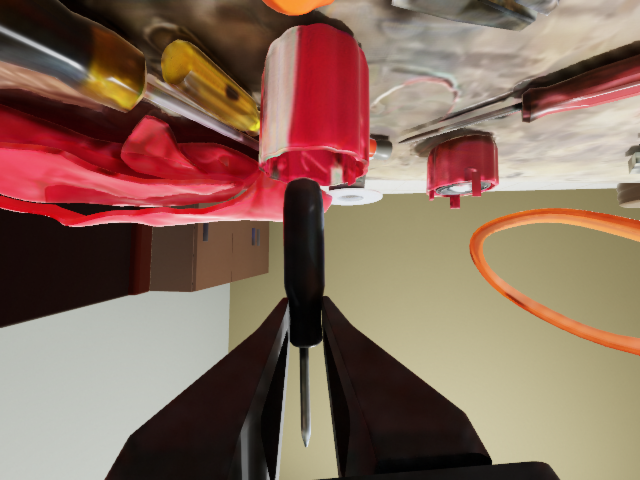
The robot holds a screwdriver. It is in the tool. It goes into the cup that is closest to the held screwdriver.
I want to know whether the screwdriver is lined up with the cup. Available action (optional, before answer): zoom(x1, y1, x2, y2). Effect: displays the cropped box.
zoom(180, 120, 390, 330)
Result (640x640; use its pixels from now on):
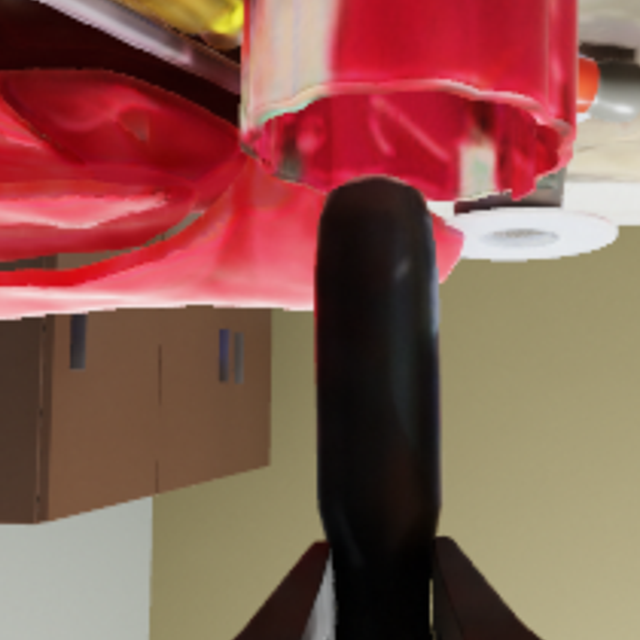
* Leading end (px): (375, 183)
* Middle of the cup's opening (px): (410, 156)
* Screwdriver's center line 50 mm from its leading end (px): (381, 482)
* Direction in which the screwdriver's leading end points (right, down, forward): [-0.03, -1.00, 0.07]
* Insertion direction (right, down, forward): [0.00, -1.00, 0.06]
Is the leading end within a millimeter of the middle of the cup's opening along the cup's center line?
Yes
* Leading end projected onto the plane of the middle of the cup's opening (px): (375, 179)
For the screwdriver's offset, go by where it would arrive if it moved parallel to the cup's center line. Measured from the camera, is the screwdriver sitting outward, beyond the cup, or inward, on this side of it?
Outward
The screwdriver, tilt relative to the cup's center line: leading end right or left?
Left
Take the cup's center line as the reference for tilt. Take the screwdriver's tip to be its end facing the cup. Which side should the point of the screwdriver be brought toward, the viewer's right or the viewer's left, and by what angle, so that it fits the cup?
The viewer's right, 2°
